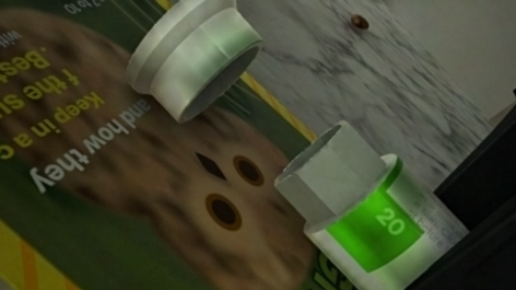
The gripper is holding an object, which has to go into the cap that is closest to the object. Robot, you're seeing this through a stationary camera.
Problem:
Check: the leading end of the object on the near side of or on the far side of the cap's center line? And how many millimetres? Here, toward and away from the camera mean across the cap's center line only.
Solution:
Near side, 0.4 mm

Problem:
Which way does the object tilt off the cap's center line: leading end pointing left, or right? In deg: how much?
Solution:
Left, 1.0 degrees

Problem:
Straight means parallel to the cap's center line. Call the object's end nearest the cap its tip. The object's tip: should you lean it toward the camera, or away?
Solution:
away
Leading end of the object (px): [308, 152]
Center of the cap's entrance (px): [221, 83]
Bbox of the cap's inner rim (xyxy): [183, 46, 259, 119]
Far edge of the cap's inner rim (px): [226, 89]
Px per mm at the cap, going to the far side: 0.7
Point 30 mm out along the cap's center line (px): [302, 172]
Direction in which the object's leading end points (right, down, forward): [-0.69, -0.72, -0.01]
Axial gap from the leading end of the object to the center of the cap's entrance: 27.3 mm
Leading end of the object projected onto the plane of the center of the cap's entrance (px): [233, 71]
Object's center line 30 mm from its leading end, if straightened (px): [393, 244]
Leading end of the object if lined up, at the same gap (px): [294, 164]
